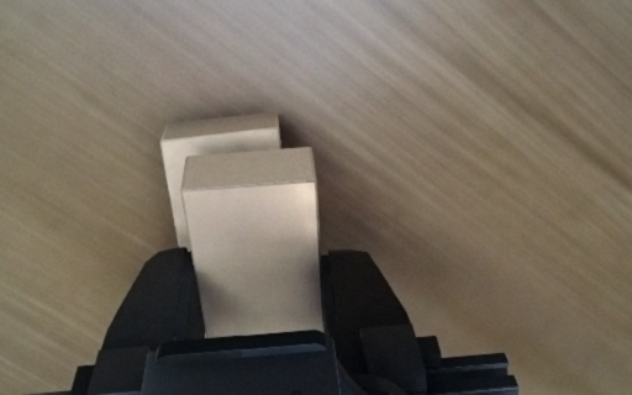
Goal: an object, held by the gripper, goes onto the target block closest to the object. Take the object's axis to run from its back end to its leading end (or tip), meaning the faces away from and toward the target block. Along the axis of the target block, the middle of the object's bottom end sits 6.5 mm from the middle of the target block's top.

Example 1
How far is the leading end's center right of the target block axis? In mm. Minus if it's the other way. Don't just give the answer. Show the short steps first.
Leading end at [260, 252], target block at [235, 241]
Gap along the axis ≈ 6.5 mm
Pushed straight on, it lands at [260, 241]
Its miss has a component of 24.9 px right
Scale that way ≈ 3.8 px/mm
Offset = 24.9 / 3.8 = 6.6 mm
=> 6.6
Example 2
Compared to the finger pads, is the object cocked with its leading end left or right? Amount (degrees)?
0 deg
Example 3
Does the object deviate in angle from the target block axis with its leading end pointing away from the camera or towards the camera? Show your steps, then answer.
Leading end at [260, 252]
10 mm back along its center line: [260, 277]
If it were straight, that would be at [260, 271]
The difference has a component of 6.6 px away from the camera
At about 3.61 px/mm, that's 6.6 / 3.61 = 1.8 mm
Its back end leans asin(1.8 / 10) = 10° that way, so its leading end points towards the camera
=> towards
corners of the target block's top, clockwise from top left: [158, 139], [280, 126], [302, 331], [195, 344]
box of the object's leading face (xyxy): [184, 145, 323, 341]
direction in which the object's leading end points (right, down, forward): [-0.07, -0.55, 0.83]
